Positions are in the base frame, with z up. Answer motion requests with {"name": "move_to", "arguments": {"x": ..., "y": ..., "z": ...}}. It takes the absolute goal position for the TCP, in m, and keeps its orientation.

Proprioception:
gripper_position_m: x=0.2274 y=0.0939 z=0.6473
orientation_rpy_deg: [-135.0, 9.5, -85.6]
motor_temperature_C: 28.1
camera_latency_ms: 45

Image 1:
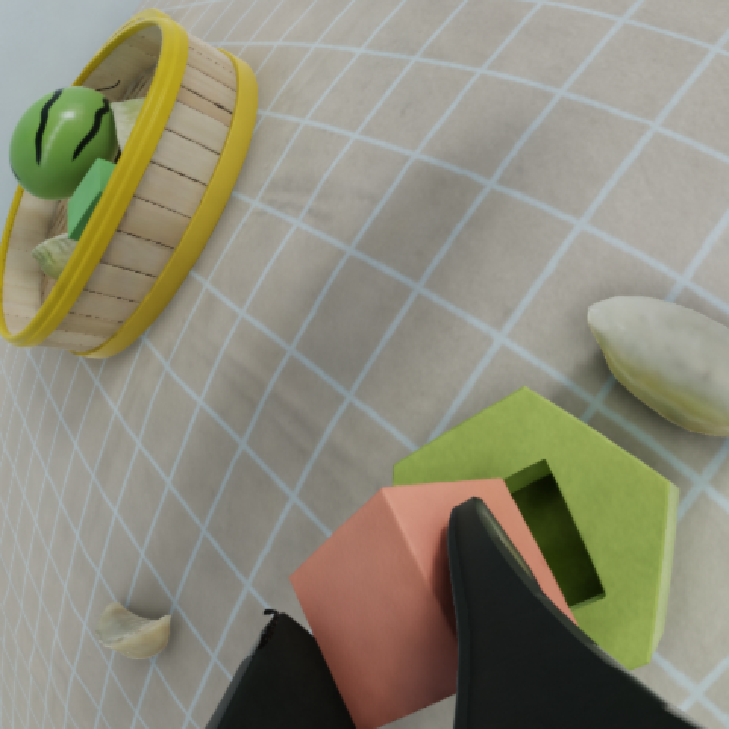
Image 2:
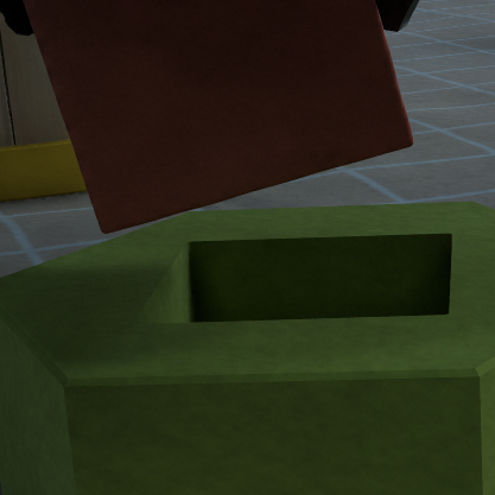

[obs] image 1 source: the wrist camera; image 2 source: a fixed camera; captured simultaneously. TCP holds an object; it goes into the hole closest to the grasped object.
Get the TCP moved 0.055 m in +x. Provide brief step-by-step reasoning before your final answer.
Now at x=0.2274 y=0.0939 z=0.6473
Move by x=0.0550 y=0.0000 z=0.0000
x: 0.2274 + 0.0550 = 0.2824
y: 0.0939 + 0.0000 = 0.0939
z: 0.6473 + 0.0000 = 0.6473
Answer: {"name": "move_to", "arguments": {"x": 0.2824, "y": 0.0939, "z": 0.6473}}
